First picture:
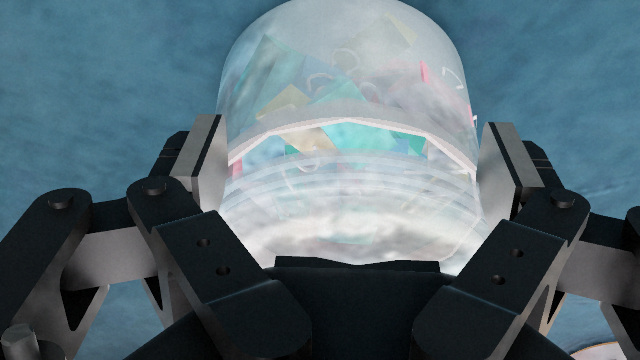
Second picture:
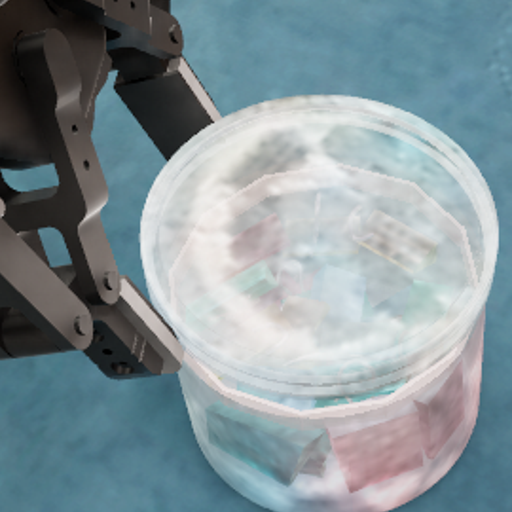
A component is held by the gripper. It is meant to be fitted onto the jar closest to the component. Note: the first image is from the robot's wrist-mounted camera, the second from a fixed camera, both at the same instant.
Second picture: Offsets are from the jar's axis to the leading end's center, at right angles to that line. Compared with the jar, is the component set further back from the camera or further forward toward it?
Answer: Further back
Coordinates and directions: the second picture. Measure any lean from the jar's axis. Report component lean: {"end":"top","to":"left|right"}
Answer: {"end":"top","to":"right"}
